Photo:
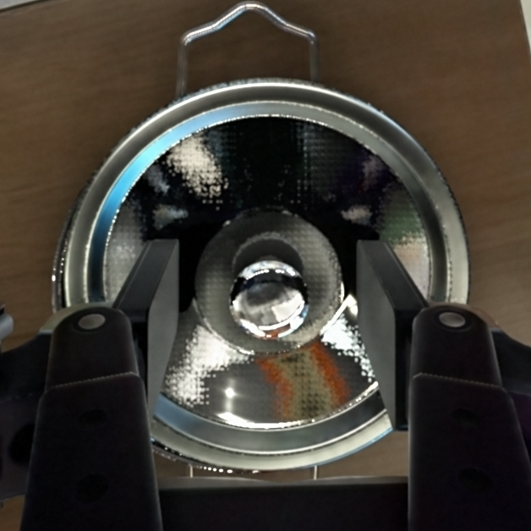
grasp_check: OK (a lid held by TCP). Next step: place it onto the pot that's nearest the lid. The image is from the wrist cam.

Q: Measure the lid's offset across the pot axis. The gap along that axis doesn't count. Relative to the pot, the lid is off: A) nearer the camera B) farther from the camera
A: A
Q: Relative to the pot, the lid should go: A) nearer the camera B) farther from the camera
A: B
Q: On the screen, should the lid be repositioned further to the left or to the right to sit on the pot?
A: It should be repositioned further to the left.
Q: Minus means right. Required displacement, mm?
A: 4.8 mm
